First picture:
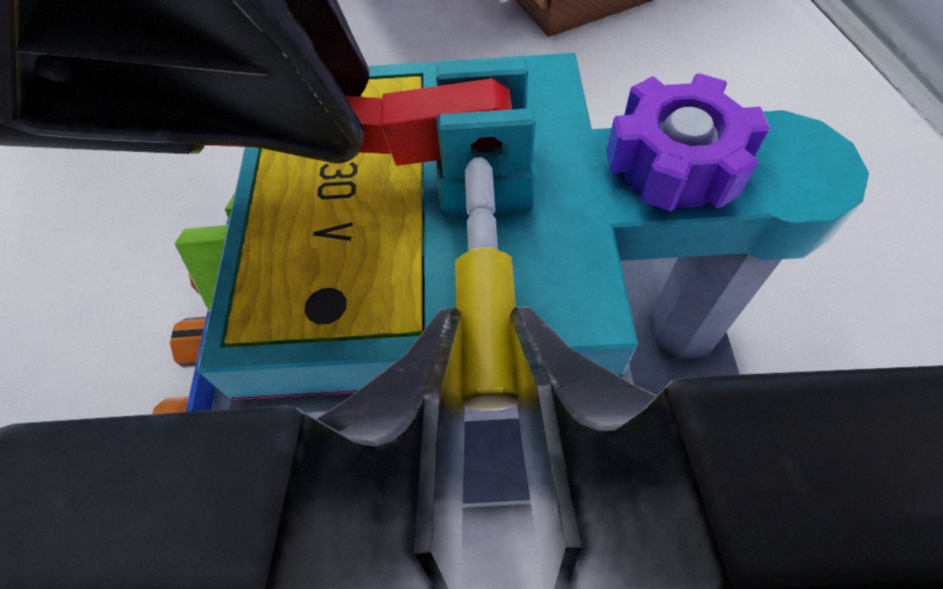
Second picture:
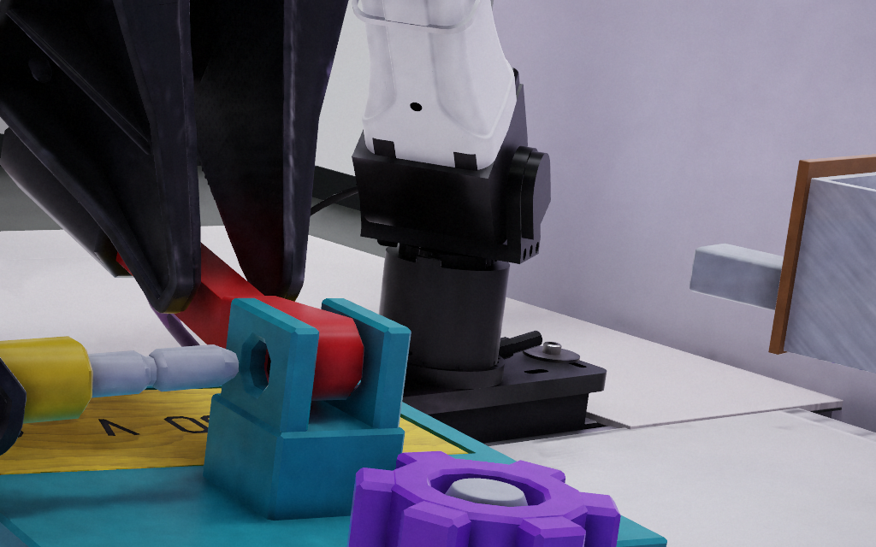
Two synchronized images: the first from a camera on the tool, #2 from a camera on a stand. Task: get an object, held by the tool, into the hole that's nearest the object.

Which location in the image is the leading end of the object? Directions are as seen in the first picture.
[478, 162]

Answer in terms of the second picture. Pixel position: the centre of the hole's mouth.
[255, 365]

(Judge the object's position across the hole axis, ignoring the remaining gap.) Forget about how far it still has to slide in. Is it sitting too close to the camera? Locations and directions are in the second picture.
No

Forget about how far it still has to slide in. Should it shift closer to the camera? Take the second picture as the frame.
Yes

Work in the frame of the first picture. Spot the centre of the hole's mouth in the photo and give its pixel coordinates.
[487, 152]

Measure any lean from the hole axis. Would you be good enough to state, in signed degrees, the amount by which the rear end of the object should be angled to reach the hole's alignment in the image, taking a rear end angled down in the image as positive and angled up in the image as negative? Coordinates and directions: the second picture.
-3°

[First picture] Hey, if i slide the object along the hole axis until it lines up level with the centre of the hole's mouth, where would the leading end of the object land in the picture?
[477, 153]

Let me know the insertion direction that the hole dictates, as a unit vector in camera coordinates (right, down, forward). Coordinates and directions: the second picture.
[0.84, 0.01, 0.54]

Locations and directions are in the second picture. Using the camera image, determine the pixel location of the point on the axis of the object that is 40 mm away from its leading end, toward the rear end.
[47, 379]

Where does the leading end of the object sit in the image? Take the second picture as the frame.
[233, 364]

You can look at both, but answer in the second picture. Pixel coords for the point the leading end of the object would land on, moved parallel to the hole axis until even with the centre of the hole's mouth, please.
[249, 363]

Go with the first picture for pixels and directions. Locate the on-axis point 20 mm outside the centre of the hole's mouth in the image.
[490, 204]

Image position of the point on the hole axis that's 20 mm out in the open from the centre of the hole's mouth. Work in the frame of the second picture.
[165, 367]

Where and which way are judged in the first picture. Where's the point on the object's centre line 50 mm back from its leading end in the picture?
[486, 315]

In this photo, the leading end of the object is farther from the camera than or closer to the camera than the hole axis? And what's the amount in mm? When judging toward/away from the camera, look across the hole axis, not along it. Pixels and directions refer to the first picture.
Farther, 0.4 mm
